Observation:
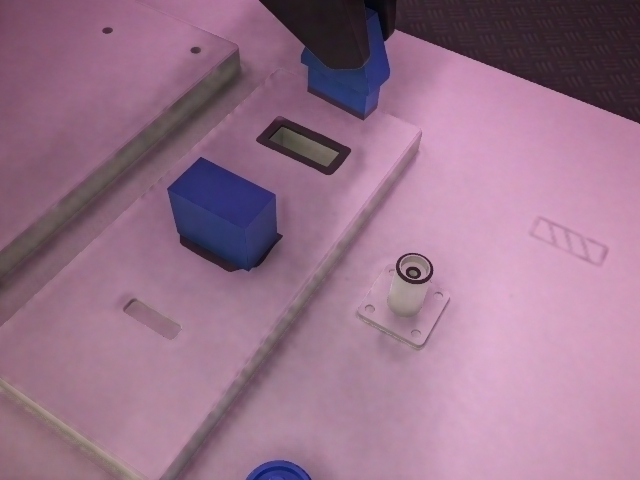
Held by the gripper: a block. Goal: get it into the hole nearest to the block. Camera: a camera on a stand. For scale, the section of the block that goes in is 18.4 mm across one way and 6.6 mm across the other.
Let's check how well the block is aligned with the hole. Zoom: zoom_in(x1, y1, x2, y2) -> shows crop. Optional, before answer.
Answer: zoom_in(190, 0, 450, 260)
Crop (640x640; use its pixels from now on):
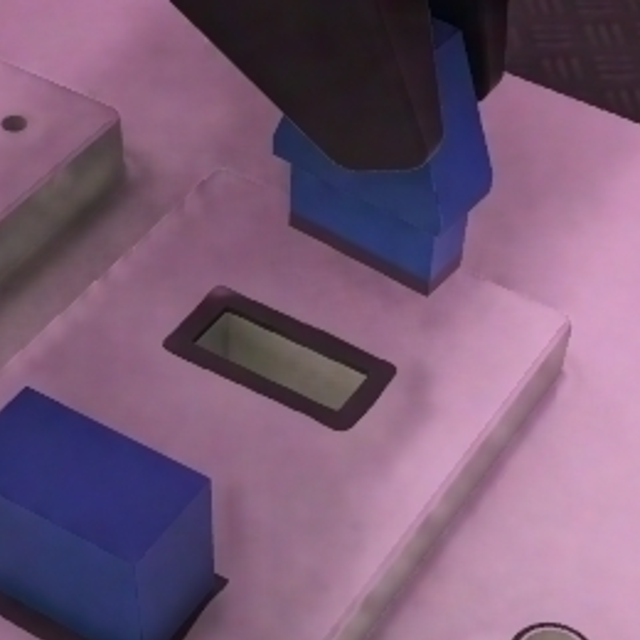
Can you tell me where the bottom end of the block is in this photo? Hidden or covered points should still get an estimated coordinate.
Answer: [373, 245]
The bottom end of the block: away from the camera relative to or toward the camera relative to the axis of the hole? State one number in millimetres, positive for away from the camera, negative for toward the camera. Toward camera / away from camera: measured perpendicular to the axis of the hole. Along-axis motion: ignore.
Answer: 6.2
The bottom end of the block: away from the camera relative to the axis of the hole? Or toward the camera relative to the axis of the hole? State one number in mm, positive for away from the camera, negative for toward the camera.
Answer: 6.2
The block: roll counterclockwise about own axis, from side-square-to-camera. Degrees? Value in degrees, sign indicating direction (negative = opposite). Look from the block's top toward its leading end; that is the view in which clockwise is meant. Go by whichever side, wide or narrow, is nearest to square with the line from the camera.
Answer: -32
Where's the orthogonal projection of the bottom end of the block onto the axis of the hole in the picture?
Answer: [283, 278]
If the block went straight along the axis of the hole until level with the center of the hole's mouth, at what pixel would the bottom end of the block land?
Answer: [366, 323]
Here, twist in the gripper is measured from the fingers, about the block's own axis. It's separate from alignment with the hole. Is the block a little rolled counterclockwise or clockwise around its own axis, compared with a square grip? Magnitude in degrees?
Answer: Clockwise, 5°
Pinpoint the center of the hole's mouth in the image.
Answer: [280, 356]
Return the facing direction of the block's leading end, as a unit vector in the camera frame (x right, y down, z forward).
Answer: [-0.04, 0.60, 0.80]
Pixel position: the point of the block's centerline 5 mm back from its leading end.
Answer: [377, 208]
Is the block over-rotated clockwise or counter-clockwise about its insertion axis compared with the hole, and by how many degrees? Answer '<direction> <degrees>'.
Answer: clockwise 5
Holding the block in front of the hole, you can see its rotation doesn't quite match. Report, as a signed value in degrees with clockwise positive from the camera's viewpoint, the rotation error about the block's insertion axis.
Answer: +5 degrees
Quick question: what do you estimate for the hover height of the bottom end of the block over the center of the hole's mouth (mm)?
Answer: 11.5 mm
